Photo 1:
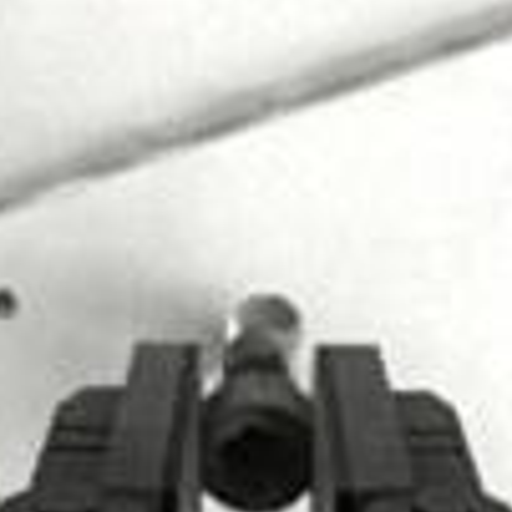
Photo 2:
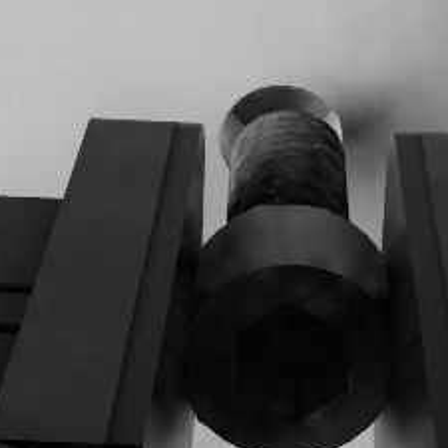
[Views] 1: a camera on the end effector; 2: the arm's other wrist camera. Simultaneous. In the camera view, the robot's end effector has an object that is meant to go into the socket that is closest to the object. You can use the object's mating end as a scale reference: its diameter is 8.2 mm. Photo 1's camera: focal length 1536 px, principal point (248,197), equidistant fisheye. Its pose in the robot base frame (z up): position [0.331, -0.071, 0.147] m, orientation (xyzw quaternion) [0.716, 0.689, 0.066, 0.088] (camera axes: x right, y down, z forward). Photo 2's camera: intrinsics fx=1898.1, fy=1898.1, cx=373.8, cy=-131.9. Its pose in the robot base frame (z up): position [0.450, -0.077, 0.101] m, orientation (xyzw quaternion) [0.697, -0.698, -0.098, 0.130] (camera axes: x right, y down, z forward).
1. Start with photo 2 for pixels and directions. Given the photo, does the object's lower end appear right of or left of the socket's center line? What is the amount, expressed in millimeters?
0.5 mm right
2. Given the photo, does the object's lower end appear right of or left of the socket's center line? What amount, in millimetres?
0.5 mm right
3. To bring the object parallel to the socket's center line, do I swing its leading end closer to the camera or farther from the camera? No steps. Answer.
closer
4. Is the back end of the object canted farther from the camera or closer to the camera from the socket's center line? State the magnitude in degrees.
3 degrees closer
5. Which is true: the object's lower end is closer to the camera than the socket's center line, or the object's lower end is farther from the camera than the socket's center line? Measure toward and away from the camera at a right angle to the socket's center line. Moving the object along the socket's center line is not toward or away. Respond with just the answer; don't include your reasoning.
closer
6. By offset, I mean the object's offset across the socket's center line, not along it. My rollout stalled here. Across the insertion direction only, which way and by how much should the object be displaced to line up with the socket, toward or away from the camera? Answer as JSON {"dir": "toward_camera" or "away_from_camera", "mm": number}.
{"dir": "away_from_camera", "mm": 1.5}
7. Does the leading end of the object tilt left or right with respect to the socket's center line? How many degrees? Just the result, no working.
0 degrees
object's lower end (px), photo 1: (261,357)
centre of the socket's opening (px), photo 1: (265,329)
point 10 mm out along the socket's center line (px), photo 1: (264,355)
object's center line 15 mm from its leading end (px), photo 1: (258,408)
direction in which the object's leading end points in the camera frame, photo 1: [0.03, -0.27, 0.96]
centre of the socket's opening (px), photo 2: (281,140)
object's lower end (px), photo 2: (287,158)
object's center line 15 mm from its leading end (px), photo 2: (288,256)
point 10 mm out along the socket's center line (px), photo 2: (281,206)
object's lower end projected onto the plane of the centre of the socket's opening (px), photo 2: (287,122)
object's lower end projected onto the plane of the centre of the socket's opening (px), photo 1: (262,341)
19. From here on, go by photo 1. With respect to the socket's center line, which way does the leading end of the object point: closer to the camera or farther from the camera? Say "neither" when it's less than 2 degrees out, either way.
closer
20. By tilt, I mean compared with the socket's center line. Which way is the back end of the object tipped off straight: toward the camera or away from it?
The back end is tipped away from the camera.
